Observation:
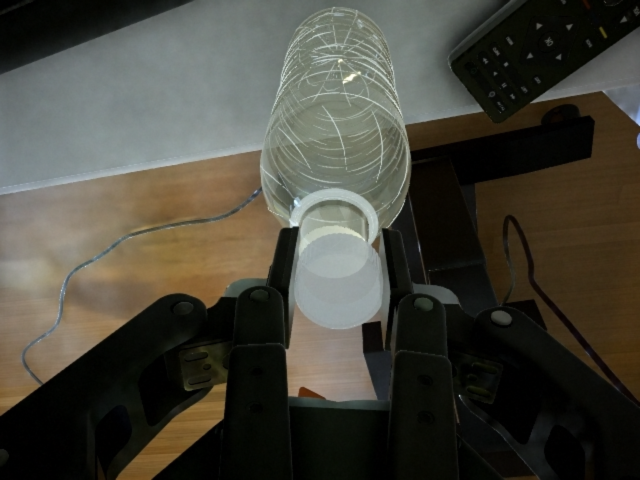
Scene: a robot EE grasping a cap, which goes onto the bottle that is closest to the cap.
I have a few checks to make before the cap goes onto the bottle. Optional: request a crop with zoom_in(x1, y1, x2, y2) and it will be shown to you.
zoom_in(270, 210, 400, 340)
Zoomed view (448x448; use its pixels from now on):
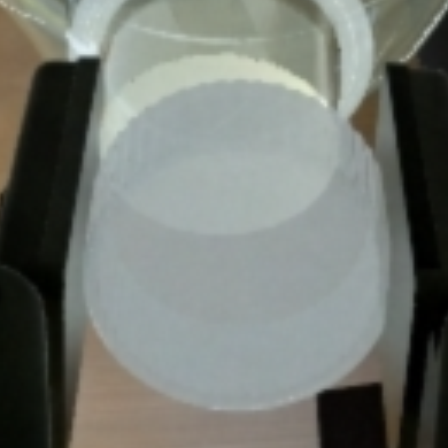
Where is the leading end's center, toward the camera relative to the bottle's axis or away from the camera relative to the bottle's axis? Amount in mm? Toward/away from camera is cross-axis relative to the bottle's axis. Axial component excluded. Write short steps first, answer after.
Leading end at (238, 214), bottle at (218, 149)
Gap along the axis ≈ 4.8 mm
Pushed straight on, it lands at (238, 181)
Its miss has a component of 31.8 px away from the camera
Scale that way ≈ 7.49 px/mm
Offset = 31.8 / 7.49 = 4.2 mm
So: 4.2 mm away
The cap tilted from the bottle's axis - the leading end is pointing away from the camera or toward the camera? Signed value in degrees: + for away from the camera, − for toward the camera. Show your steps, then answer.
Leading end at (238, 214)
10 mm back along its center line: (238, 266)
If it were straight, that would be at (237, 288)
The difference has a component of 20.0 px toward the camera
At about 7.55 px/mm, that's 20.0 / 7.55 = 2.6 mm
Its back end leans asin(2.6 / 10) = 15° that way, so its leading end points away from the camera
So: 15
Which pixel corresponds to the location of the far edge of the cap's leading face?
(236, 341)
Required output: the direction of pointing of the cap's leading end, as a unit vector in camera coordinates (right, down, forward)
[0.04, -0.42, 0.91]
